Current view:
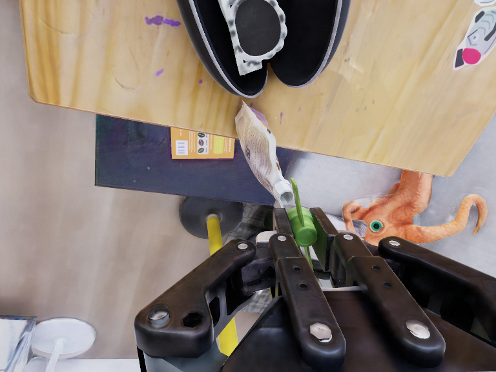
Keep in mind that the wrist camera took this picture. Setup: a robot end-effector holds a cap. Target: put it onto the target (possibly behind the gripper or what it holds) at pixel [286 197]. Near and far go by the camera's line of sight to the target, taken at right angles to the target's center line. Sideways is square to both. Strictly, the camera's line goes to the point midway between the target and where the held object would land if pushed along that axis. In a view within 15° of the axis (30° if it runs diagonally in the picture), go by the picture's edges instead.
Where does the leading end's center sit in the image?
x=296, y=219
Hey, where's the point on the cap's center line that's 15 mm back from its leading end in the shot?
x=304, y=233
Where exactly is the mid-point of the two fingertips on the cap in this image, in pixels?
x=295, y=222
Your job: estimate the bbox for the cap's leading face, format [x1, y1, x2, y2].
[282, 206, 311, 232]
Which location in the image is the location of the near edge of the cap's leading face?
x=290, y=208
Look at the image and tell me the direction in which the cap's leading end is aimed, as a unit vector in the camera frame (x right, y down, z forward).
[-0.10, -0.39, 0.91]
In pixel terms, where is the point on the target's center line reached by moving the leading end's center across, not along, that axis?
x=299, y=217
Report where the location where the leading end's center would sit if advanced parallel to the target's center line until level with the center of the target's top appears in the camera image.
x=284, y=199
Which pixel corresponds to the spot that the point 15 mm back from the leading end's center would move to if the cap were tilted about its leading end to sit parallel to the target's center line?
x=306, y=235
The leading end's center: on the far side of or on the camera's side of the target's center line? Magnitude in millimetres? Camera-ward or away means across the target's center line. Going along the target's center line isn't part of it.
0.2 mm to the far side
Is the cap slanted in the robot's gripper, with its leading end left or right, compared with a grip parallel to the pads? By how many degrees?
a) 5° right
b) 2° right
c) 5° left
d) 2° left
c
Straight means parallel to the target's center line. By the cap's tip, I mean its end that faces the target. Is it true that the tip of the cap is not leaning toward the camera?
Yes
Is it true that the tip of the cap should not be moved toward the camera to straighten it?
No
